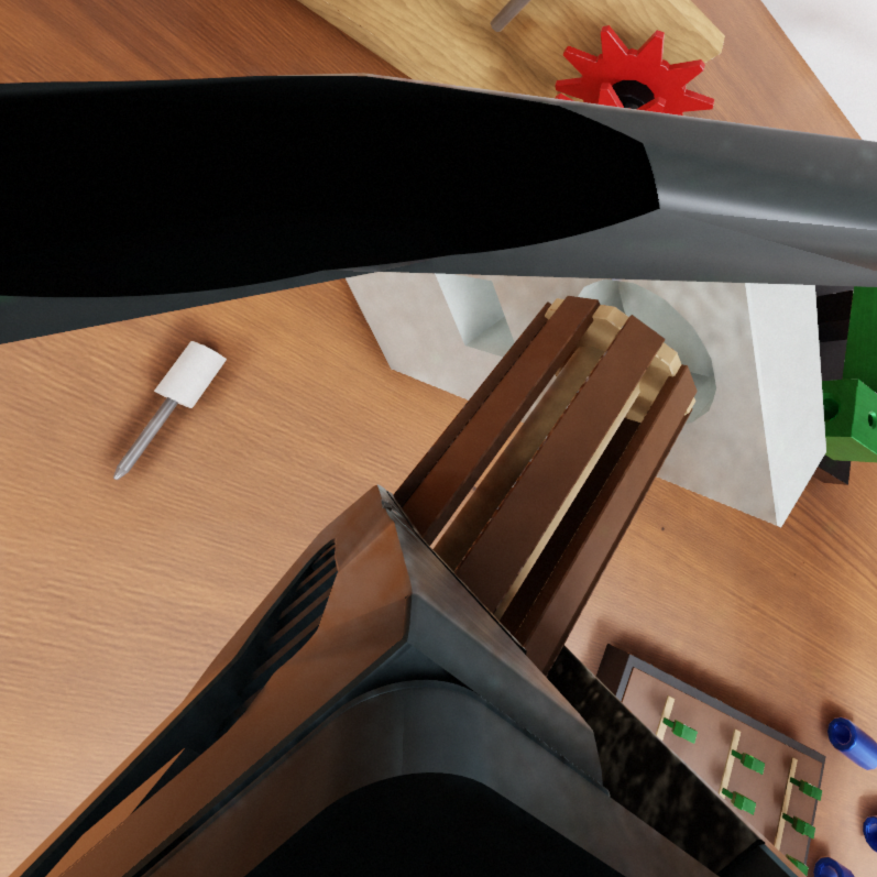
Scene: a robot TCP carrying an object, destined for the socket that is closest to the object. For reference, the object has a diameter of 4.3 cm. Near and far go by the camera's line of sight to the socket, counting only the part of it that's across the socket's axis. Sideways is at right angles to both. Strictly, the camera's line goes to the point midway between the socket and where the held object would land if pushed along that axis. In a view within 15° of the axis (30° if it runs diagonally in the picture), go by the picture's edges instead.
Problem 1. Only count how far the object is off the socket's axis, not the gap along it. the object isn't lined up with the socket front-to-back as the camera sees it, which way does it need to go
back, away from the camera
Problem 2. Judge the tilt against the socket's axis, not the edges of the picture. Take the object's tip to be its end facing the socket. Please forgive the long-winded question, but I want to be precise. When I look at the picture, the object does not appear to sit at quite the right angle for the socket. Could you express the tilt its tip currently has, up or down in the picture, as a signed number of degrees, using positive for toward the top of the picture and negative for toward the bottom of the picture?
+11°
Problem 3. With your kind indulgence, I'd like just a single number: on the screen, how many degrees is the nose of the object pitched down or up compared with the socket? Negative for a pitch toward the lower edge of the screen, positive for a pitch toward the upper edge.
+11°
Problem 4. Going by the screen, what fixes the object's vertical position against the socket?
Bring it lower
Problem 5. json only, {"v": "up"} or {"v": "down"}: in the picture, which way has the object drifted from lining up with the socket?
{"v": "up"}
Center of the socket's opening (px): (637, 355)
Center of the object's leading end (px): (614, 360)
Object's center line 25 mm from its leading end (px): (559, 442)
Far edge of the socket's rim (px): (603, 387)
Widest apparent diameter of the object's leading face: 180 px
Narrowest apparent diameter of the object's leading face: 87 px
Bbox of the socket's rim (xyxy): [571, 279, 714, 424]
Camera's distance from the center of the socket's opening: 15.3 cm
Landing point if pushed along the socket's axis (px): (636, 339)
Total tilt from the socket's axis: 13°
